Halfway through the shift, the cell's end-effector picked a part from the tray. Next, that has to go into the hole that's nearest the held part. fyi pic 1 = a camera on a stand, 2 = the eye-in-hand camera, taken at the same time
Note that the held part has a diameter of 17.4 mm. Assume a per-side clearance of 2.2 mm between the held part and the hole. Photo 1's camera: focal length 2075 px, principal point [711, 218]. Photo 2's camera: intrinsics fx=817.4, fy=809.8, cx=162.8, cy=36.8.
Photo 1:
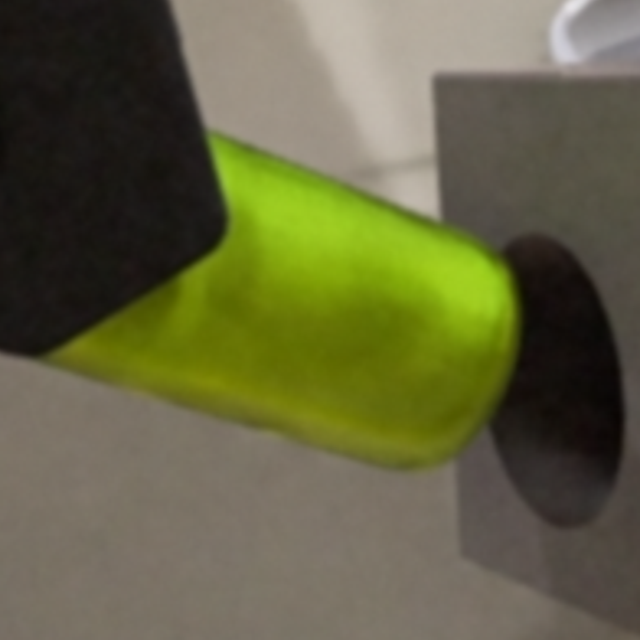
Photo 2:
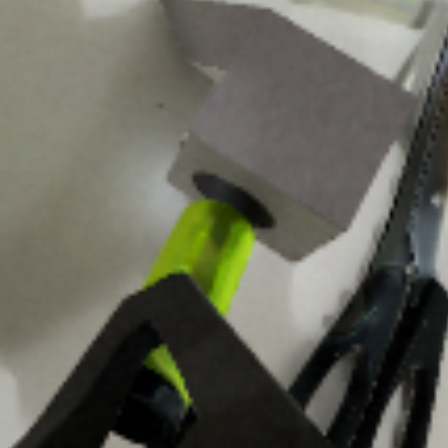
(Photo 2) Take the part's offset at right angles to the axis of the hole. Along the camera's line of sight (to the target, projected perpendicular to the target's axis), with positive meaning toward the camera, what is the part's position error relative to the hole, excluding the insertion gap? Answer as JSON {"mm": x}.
{"mm": 2.6}
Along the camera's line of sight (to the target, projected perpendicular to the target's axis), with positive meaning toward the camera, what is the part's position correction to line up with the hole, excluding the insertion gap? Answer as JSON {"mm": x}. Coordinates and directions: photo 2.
{"mm": -2.6}
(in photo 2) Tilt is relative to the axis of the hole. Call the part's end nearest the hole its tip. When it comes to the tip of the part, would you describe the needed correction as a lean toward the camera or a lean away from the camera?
Toward
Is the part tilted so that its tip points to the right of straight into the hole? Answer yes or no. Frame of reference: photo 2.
no
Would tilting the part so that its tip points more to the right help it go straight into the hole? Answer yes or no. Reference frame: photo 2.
yes
